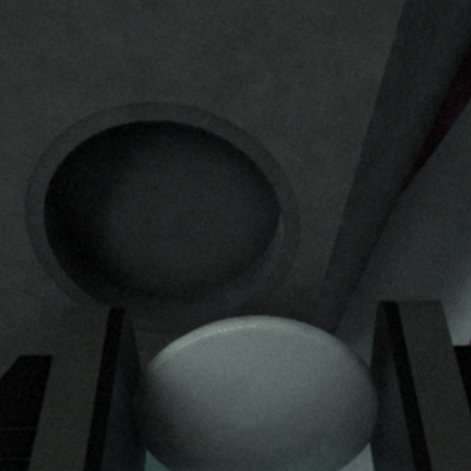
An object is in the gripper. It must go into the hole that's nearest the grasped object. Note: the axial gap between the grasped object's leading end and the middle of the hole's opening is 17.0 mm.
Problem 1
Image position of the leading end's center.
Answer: (256,373)

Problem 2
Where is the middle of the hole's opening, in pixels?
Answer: (165,231)

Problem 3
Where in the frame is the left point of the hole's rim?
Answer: (44,226)

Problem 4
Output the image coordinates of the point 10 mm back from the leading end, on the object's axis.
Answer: (258,433)

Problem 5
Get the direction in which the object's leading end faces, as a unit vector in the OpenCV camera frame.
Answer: [-0.06, -0.75, 0.66]

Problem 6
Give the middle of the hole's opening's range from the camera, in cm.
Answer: 11.7 cm

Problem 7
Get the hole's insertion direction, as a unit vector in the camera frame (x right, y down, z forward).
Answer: [-0.07, -0.73, 0.68]

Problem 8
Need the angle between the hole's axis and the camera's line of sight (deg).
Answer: 34.5 degrees

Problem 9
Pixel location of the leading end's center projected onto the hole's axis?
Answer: (158,316)

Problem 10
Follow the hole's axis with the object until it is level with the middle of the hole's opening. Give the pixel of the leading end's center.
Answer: (253,287)

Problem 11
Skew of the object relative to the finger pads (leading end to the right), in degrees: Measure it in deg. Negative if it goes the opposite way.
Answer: -0.1

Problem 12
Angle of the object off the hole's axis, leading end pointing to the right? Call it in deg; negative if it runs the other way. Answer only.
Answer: 0.3

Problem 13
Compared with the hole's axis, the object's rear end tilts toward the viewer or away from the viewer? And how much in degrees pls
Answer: away, 1.2 degrees

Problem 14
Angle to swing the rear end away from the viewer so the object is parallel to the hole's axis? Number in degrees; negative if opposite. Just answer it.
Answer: -1.2

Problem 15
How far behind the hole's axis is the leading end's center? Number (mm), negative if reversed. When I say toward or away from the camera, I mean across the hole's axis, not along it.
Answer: 9

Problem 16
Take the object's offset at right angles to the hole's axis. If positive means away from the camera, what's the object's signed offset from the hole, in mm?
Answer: +9 mm
